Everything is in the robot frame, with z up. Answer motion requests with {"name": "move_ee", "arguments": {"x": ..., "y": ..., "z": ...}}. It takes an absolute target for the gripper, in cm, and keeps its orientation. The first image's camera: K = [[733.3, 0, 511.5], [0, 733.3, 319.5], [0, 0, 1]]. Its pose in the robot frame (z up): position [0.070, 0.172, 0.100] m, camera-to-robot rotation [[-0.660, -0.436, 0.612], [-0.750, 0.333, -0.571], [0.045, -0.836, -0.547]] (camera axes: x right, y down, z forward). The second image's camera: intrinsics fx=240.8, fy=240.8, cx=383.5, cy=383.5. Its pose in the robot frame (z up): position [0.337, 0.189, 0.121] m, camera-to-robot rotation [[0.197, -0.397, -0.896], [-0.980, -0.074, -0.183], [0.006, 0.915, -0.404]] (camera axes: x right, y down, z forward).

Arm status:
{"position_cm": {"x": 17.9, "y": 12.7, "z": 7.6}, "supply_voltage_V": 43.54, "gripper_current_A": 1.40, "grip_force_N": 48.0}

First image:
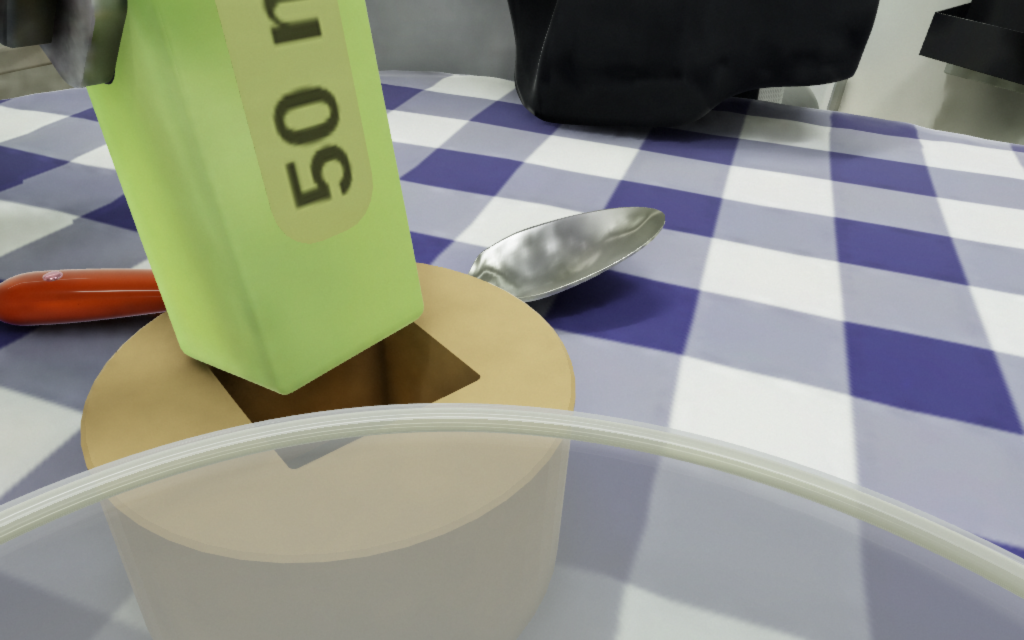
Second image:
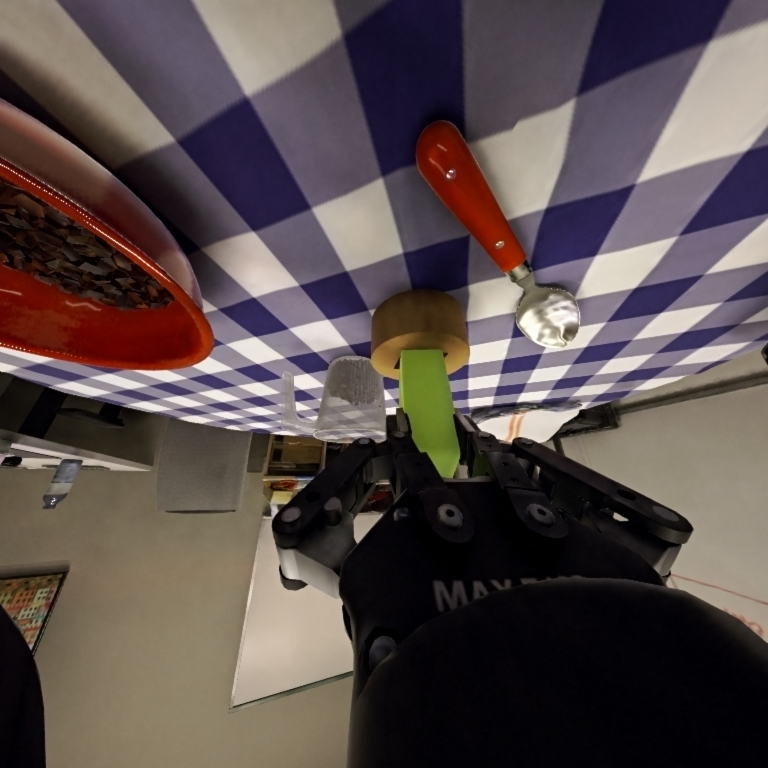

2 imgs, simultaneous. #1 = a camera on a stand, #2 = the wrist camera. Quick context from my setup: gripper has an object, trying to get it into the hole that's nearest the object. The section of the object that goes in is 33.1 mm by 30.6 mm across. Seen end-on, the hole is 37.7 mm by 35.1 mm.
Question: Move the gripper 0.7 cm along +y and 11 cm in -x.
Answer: {"name": "move_ee", "arguments": {"x": 6.9, "y": 13.4, "z": 7.6}}
